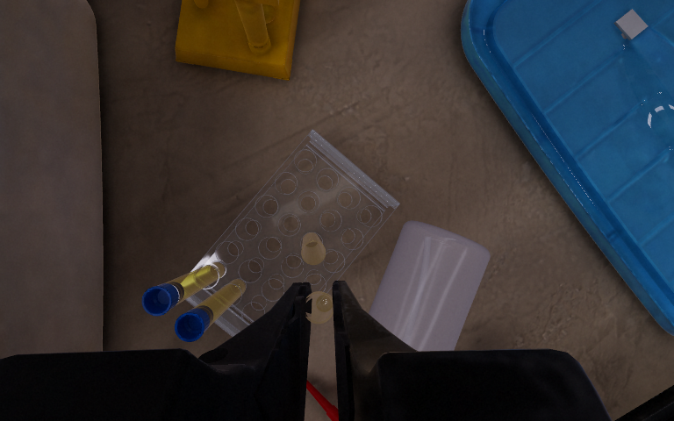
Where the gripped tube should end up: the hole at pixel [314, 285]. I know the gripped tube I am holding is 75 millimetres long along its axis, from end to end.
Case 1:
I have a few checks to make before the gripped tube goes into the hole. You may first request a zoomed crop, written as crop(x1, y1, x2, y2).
crop(260, 250, 360, 350)
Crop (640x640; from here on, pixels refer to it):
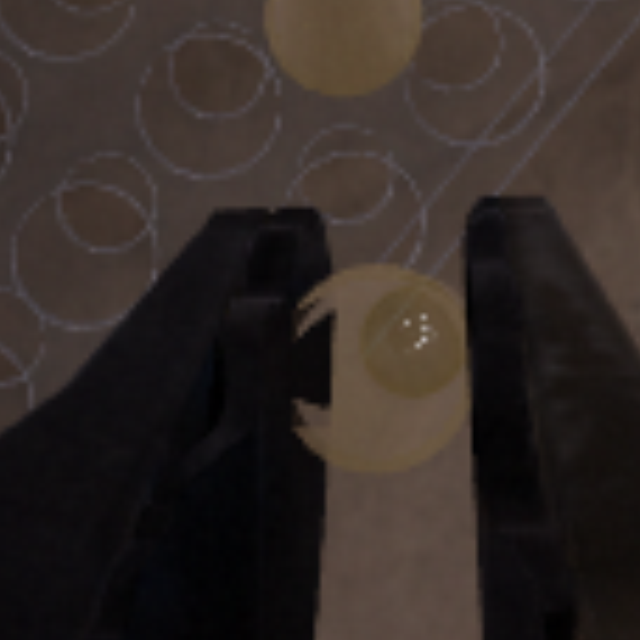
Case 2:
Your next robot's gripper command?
Swing the gripped tube's back end 5 degrees to the right and 13 degrees toward the bottom of the picture, pivoting on its leading end. Move the gripped tube 5.5 mm to the left and 8.5 mm toward the top of the picture. Then push it straight in.
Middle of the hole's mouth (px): (352, 224)
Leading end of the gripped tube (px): (415, 339)
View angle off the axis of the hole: 12 degrees
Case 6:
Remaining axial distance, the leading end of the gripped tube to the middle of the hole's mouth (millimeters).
Can't tell exactly when looking along the axis: roughly 7 to 30 mm. A look from the side would settle it.
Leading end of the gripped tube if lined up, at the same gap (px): (355, 248)
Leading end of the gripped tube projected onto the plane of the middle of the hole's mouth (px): (409, 310)
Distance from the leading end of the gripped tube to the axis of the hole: 10.2 mm
